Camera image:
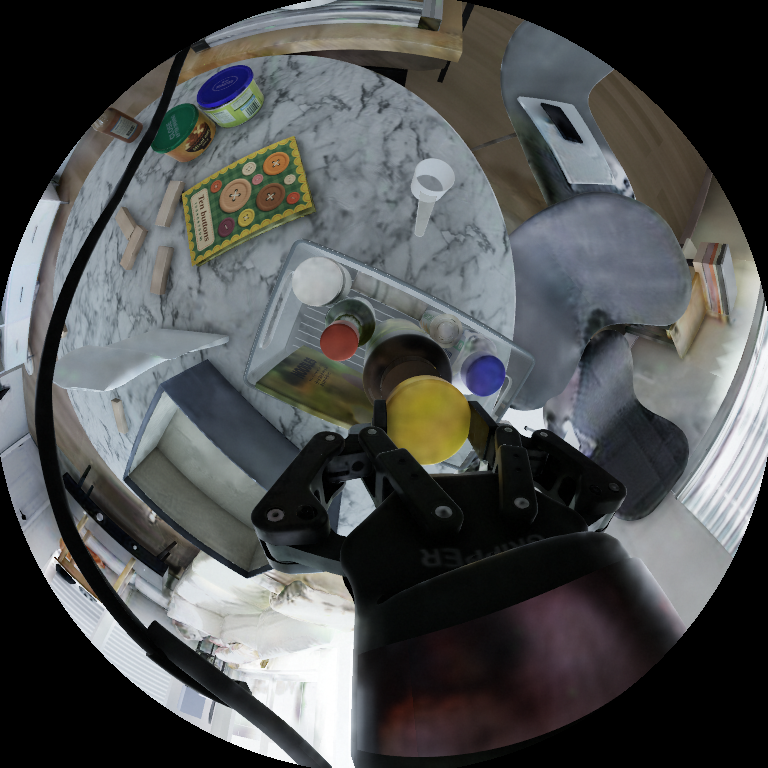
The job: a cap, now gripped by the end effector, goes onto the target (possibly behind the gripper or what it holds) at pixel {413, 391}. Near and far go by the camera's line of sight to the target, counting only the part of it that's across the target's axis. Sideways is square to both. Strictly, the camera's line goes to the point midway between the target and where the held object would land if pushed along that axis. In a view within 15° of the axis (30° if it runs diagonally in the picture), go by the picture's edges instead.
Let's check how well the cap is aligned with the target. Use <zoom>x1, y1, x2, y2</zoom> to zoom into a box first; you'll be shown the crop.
<zoom>370, 330, 520, 480</zoom>
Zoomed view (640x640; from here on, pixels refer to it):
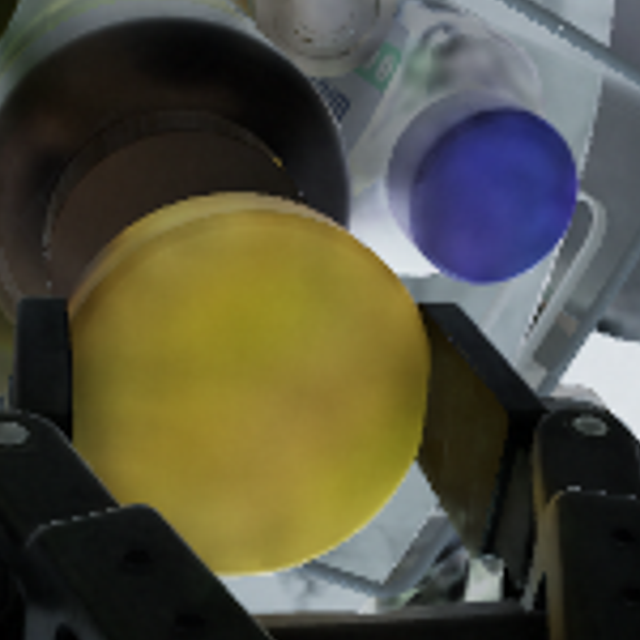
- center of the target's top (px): (184,262)
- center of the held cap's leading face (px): (230,373)
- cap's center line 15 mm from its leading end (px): (249,408)
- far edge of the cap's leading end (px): (286,522)
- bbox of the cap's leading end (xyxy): [47, 193, 404, 535]
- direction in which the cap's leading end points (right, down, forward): [-0.04, -0.20, 0.98]
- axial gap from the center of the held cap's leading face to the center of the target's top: 38 mm
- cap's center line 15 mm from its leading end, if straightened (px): (248,422)
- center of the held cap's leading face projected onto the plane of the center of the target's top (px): (193,277)

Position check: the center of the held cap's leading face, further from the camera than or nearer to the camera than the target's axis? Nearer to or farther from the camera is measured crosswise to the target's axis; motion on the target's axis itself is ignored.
further

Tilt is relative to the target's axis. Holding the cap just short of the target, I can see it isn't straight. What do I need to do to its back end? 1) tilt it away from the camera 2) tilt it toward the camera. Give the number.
1

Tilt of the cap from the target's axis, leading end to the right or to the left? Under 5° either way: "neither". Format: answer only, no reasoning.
neither
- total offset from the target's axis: 4 mm
